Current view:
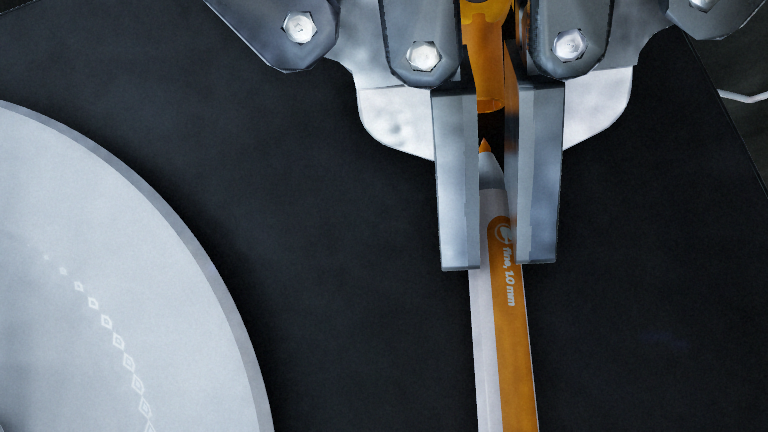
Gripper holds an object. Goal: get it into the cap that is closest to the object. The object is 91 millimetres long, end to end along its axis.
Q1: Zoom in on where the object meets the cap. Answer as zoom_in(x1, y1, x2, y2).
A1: zoom_in(400, 70, 630, 300)
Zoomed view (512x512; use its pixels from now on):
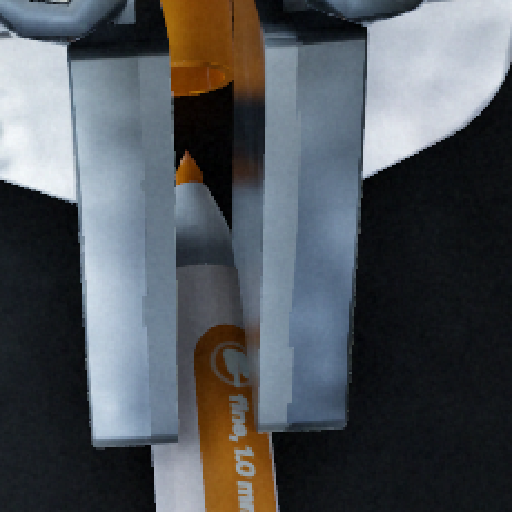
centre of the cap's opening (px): (181, 80)
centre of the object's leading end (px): (186, 149)

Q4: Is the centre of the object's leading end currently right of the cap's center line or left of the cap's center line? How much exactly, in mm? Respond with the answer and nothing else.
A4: right, 0.2 mm

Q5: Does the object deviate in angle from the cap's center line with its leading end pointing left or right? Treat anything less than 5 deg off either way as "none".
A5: none
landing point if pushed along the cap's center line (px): (183, 81)
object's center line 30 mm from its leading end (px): (210, 428)

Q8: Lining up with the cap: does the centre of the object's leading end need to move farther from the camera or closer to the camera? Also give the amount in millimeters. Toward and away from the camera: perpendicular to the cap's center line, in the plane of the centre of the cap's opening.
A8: closer, 0.5 mm

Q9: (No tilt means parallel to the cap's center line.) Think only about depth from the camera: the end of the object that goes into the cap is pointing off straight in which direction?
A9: Away from the camera

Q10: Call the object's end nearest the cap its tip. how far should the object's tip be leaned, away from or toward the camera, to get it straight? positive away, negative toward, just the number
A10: -18.4°
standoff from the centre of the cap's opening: 6.9 mm
